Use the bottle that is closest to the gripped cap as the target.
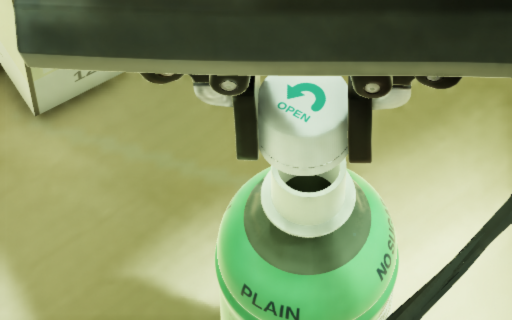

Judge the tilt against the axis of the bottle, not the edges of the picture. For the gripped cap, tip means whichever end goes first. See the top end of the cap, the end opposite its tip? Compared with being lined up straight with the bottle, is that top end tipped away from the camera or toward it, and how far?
Away from the camera, 4 degrees.
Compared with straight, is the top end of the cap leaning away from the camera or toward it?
Away
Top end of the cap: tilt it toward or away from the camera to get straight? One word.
toward
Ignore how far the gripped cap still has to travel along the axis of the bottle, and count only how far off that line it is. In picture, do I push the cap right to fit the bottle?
Yes
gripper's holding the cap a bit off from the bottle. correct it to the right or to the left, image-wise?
to the right
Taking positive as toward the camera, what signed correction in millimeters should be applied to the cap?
-6 mm
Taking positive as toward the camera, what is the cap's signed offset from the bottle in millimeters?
+6 mm
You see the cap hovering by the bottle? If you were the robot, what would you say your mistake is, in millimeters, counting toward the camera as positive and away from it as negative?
+6 mm
